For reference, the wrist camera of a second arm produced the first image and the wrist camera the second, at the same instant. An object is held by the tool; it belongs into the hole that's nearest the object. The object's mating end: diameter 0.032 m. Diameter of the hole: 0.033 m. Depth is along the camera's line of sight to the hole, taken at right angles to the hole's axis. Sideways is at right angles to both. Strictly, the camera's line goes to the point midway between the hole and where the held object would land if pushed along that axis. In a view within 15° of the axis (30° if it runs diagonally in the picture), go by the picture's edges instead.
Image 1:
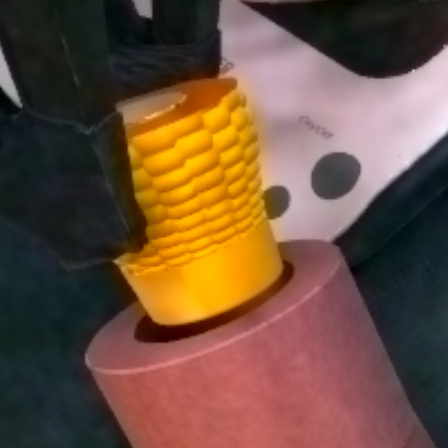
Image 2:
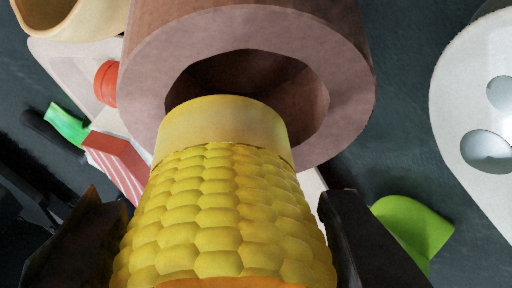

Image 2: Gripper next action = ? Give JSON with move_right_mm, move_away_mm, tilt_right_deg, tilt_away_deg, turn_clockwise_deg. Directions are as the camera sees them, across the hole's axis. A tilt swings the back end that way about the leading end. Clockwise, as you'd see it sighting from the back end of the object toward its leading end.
{"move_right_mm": 5.0, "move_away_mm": -4.1, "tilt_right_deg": 0, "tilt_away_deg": -1, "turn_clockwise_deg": 0}
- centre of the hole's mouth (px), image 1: (215, 299)
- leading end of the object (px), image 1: (219, 293)
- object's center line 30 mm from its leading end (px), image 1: (156, 157)
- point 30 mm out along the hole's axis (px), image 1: (150, 169)
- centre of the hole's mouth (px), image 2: (247, 109)
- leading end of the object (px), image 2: (222, 135)
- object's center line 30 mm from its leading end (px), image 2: (224, 272)
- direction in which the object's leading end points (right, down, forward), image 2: [-0.04, -0.80, 0.60]
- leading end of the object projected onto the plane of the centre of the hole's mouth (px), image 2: (222, 123)
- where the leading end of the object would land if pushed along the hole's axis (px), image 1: (226, 306)

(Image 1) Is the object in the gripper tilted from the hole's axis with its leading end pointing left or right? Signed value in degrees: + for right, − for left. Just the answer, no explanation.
-1.3
